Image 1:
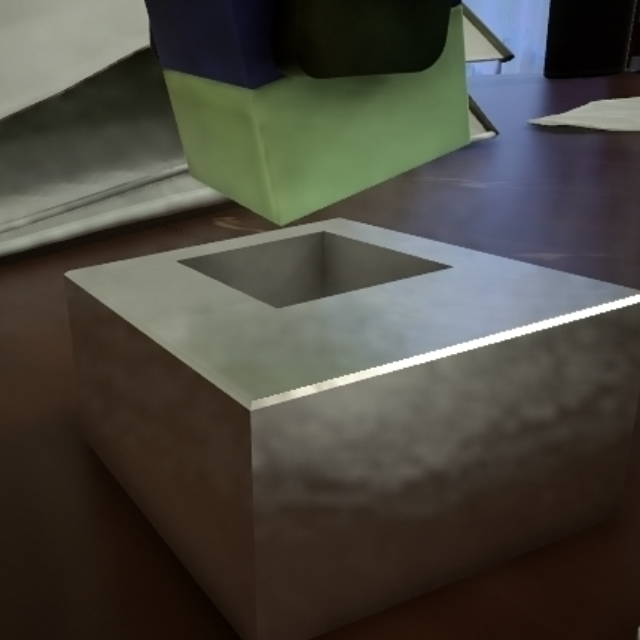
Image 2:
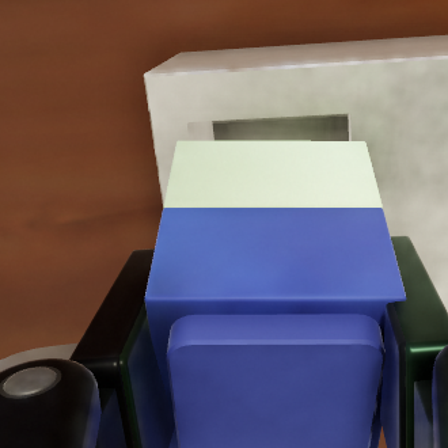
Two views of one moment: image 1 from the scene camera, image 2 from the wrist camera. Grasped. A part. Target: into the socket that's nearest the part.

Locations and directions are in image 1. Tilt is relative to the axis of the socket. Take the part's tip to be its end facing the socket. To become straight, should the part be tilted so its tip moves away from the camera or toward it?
It should be tilted so its tip moves toward the camera.
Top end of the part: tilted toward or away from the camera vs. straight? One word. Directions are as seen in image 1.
toward
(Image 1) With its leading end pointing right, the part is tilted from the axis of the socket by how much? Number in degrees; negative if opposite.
+9.2
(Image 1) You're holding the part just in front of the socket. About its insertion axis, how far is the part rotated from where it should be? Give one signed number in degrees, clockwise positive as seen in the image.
+5.2°
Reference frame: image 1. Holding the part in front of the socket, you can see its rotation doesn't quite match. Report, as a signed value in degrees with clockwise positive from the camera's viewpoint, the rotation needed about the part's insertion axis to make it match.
-5.2 degrees
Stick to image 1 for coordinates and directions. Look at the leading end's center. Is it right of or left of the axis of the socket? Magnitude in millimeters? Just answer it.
2.0 mm right
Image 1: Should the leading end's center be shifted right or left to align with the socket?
left
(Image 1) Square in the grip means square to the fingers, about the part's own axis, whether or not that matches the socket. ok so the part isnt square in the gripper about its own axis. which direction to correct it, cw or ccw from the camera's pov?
ccw
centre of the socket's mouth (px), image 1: [304, 263]
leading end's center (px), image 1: [317, 162]
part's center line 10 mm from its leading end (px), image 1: [306, 102]
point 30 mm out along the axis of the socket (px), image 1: [303, 78]
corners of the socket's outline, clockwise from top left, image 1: [175, 261], [324, 230], [455, 267], [277, 308]
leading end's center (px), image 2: [270, 217]
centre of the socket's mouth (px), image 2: [273, 196]
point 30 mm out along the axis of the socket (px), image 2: [258, 255]
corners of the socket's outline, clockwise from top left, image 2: [186, 122], [350, 113], [354, 264], [205, 269]
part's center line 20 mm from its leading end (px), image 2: [272, 290]
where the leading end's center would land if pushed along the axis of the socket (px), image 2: [277, 187]
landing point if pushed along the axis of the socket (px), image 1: [316, 263]
